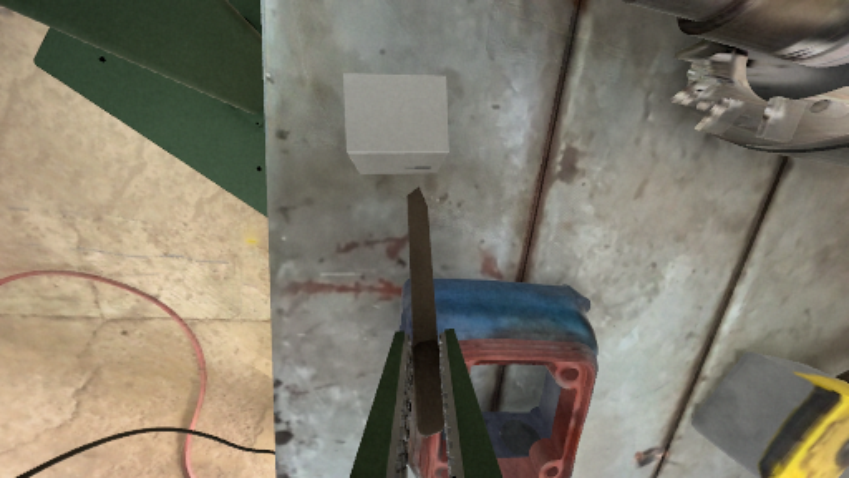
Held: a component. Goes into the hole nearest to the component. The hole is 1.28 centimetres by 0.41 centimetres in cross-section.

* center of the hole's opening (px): (417, 167)
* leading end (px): (417, 186)
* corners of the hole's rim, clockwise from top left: (404, 166), (431, 166), (430, 168), (403, 169)
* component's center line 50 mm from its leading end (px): (422, 288)
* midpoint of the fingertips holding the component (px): (425, 355)
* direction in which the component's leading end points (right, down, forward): [-0.06, -1.00, -0.02]
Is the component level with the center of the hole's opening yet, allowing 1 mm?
no
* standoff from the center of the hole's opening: 8.2 mm
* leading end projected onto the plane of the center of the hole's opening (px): (416, 169)
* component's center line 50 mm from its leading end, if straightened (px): (420, 288)
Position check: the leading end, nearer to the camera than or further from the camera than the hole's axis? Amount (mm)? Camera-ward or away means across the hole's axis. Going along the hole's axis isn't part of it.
Unclear from this view: probably between 5.0 mm nearer and 8.0 mm further. A closer look or another angle would help.
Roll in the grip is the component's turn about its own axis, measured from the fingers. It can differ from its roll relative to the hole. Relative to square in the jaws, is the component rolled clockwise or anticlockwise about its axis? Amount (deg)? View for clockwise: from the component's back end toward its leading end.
Can't tell exactly from this view: somewhere between 38° clockwise and 1° clockwise. A closer look or another angle would help.
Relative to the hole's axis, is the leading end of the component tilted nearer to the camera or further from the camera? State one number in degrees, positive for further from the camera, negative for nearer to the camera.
-1
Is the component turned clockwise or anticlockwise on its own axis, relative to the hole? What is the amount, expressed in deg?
Hard to tell from this view: probably between 25° clockwise and 13° anticlockwise. A closer look or another angle would help.
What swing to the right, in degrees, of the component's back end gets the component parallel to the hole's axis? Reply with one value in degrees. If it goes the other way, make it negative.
-1
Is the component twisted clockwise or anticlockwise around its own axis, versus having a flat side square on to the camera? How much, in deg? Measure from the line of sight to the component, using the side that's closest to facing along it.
Unclear from this view: probably between 35° clockwise and 3° anticlockwise. I'd look again from closer, or from another side.
